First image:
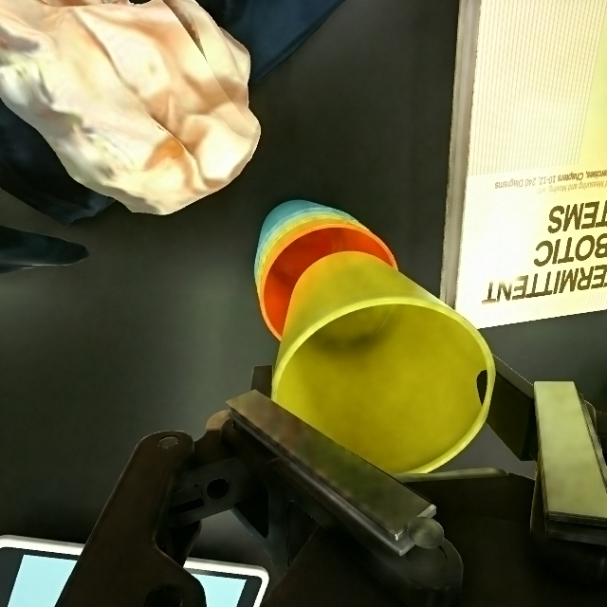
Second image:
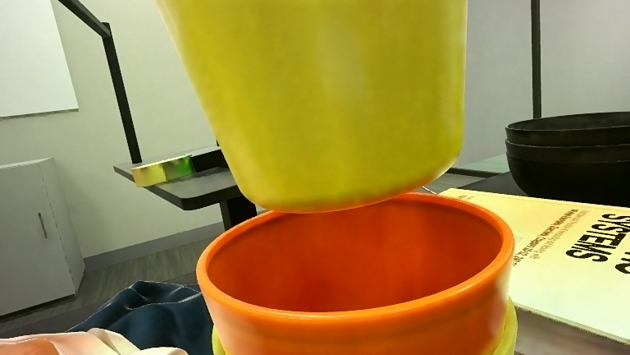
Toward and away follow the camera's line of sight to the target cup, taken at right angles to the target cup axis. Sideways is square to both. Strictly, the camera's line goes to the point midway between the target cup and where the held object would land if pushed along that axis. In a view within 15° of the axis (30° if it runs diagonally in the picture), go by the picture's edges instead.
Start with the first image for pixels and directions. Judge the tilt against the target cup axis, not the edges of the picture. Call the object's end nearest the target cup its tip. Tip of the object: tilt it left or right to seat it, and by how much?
Left by 5°
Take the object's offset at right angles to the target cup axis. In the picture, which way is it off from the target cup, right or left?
right
